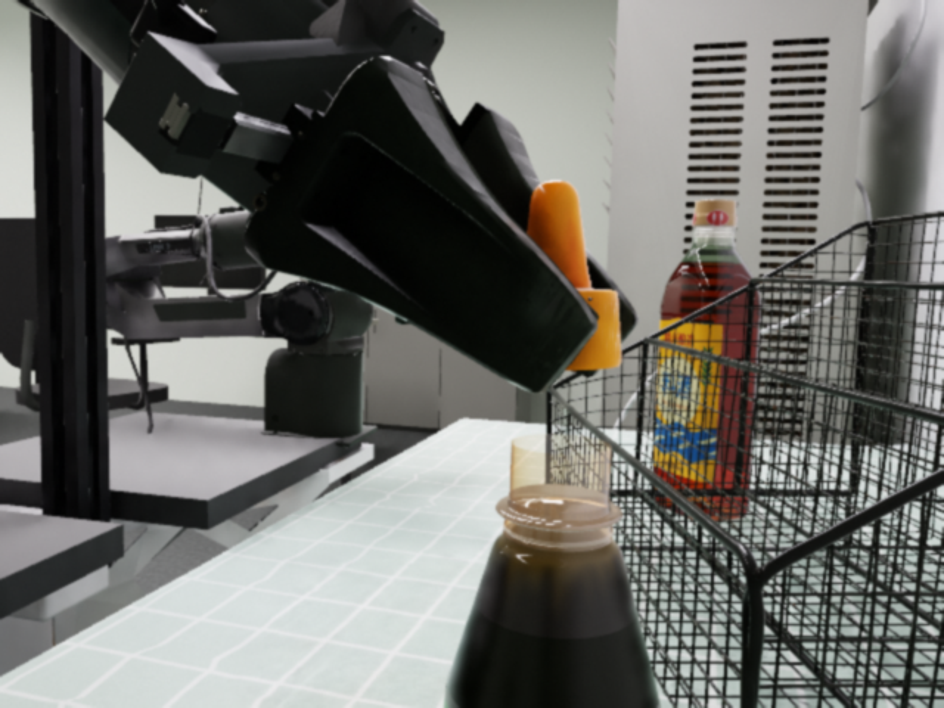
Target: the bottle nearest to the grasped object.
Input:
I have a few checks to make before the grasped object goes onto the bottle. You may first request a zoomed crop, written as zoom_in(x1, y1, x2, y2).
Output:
zoom_in(360, 40, 920, 600)
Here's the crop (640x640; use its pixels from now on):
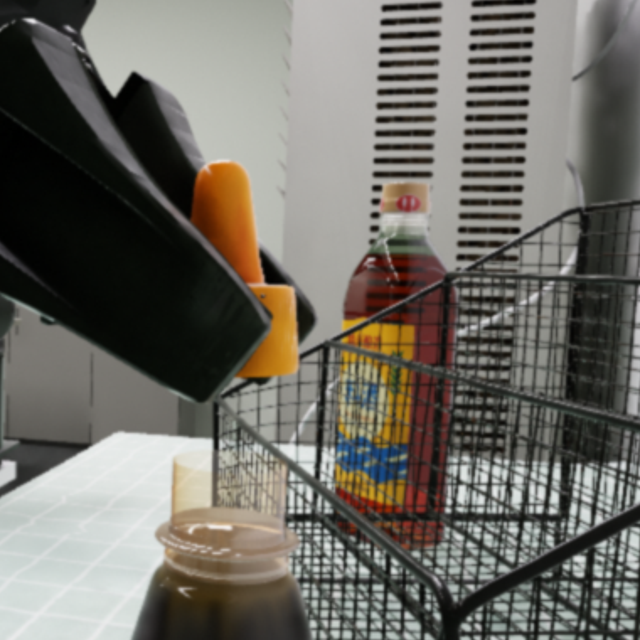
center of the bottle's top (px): (227, 522)
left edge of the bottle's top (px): (169, 518)
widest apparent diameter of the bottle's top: 117 px
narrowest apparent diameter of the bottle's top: 32 px
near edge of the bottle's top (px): (227, 539)
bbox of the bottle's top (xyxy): [169, 507, 286, 539]
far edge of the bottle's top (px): (227, 507)
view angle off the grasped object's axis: 85°
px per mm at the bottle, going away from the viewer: 1.2
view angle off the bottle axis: 75°
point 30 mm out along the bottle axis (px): (232, 388)
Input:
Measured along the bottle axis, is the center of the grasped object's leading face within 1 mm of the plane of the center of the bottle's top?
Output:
no
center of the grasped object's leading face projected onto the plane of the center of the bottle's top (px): (218, 527)
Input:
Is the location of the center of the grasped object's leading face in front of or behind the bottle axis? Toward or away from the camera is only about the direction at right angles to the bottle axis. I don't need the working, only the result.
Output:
in front
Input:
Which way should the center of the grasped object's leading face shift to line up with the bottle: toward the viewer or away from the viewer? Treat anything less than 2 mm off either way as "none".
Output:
away
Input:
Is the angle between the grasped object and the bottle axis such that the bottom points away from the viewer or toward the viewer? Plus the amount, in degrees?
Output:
toward, 1°
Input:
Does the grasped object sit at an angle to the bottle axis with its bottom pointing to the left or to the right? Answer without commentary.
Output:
right
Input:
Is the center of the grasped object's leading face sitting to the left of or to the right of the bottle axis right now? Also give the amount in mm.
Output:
left, 2.0 mm
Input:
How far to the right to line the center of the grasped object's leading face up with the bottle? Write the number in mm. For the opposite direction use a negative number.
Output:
2.0
